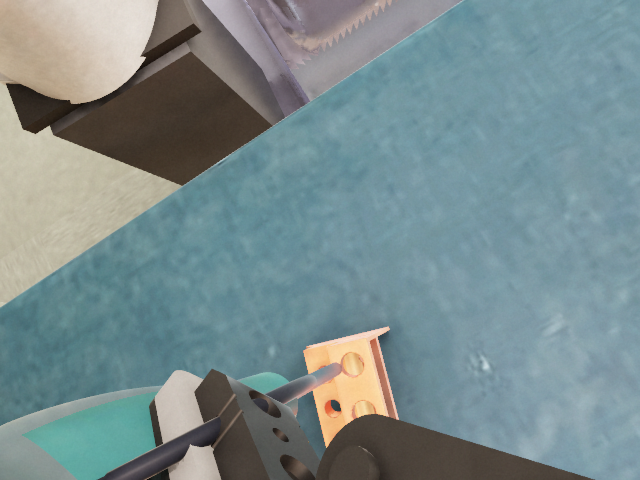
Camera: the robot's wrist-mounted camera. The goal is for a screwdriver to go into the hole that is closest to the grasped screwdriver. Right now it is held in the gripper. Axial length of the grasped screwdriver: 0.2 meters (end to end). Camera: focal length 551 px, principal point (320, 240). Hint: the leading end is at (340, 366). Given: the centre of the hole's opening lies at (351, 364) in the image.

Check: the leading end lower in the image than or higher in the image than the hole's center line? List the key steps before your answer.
Leading end at (340, 366), hole at (351, 364)
Gap along the axis ≈ 37.9 mm
Pushed straight in, it lands at (355, 357)
Its miss has a component of 7.7 px toward the top of the picture
Scale that way ≈ 1.95 px/mm
Offset = 7.7 / 1.95 = 3.9 mm
Final answer: Higher
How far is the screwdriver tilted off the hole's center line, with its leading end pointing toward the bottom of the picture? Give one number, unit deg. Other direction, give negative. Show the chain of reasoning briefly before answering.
Leading end at (340, 366)
50 mm back along its center line: (310, 382)
If it were straight, that would be at (312, 384)
The difference has a component of 1.9 px toward the top of the picture
At about 2.77 px/mm, that's 1.9 / 2.77 = 0.7 mm
Its back end leans asin(0.7 / 50) = 1° that way, so its leading end points toward the bottom of the picture
Final answer: 1
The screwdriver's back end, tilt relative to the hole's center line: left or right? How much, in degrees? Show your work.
Leading end at (340, 366)
50 mm back along its center line: (310, 382)
If it were straight, that would be at (312, 384)
The difference has a component of 2.4 px left
At about 2.63 px/mm, that's 2.4 / 2.63 = 0.9 mm
Its back end leans asin(0.9 / 50) = 1° that way, so its leading end points right
Final answer: 1 deg left
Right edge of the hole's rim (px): (363, 365)
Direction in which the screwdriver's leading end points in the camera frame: [0.26, 0.11, 0.96]
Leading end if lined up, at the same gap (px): (336, 375)
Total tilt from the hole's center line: 1 deg
